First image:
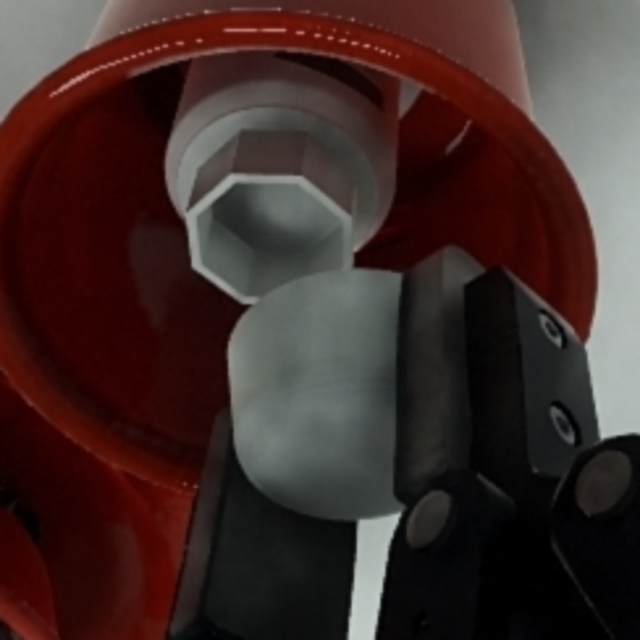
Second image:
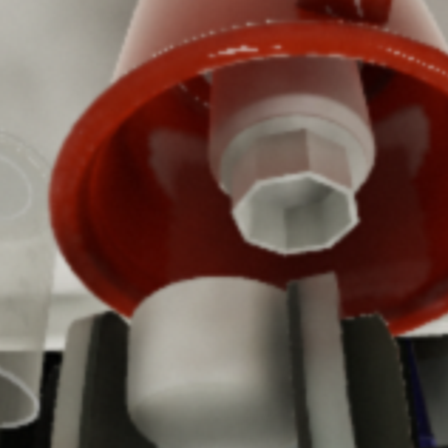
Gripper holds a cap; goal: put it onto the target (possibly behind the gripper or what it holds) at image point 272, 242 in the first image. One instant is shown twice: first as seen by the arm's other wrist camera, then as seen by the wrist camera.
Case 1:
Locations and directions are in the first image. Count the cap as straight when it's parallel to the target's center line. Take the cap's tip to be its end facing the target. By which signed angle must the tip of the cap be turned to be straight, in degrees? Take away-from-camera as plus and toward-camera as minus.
+6°
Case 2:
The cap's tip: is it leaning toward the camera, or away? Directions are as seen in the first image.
toward
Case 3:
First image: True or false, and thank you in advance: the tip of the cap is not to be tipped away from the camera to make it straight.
False
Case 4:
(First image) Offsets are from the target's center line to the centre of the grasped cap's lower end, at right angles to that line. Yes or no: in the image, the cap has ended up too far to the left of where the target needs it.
No
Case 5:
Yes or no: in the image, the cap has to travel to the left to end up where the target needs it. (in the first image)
Yes
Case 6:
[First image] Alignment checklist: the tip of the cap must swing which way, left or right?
right
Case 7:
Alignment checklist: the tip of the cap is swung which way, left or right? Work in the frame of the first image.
left
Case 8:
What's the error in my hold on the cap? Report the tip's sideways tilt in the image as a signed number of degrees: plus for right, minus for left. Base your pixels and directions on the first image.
-5°
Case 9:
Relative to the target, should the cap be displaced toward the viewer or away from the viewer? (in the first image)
Away from the viewer
